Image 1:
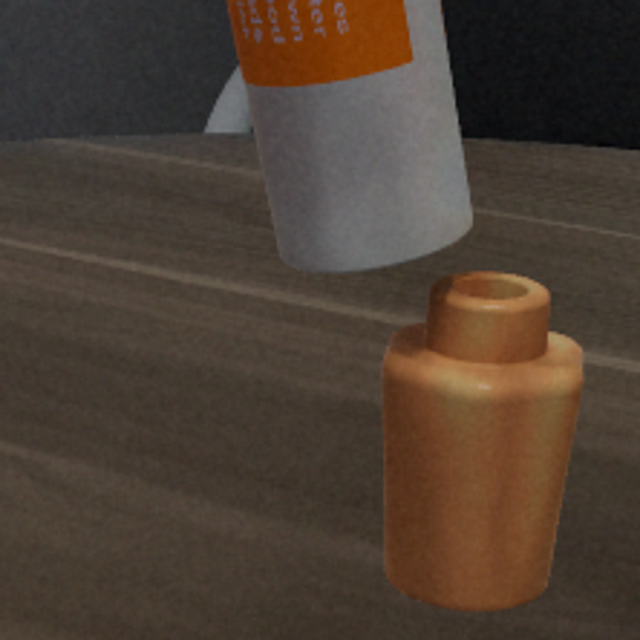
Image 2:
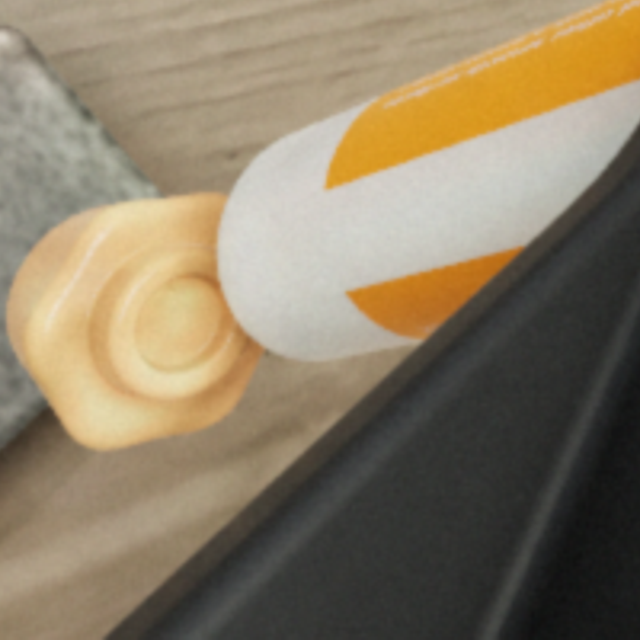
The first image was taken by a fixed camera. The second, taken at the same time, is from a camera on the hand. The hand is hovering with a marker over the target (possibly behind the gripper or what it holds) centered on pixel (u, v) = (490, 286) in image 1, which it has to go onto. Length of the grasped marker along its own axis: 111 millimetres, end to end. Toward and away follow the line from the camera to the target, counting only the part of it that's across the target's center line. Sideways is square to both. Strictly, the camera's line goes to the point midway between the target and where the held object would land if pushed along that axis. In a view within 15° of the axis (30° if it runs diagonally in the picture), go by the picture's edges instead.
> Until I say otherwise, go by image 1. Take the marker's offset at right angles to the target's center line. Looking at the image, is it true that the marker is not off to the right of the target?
Yes

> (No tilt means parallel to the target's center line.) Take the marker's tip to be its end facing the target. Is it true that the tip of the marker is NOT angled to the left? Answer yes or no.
yes

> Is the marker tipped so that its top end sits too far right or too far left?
left

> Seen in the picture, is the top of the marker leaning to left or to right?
left

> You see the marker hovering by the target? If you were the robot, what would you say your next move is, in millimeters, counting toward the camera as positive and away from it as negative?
+1.0 mm

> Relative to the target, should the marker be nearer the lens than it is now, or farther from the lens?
Nearer

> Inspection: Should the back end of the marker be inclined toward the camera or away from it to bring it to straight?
The back end should be inclined 3° away from the camera.

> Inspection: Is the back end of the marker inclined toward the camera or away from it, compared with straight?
The back end is inclined 3° toward the camera.

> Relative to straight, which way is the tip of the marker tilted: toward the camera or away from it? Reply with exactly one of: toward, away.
away
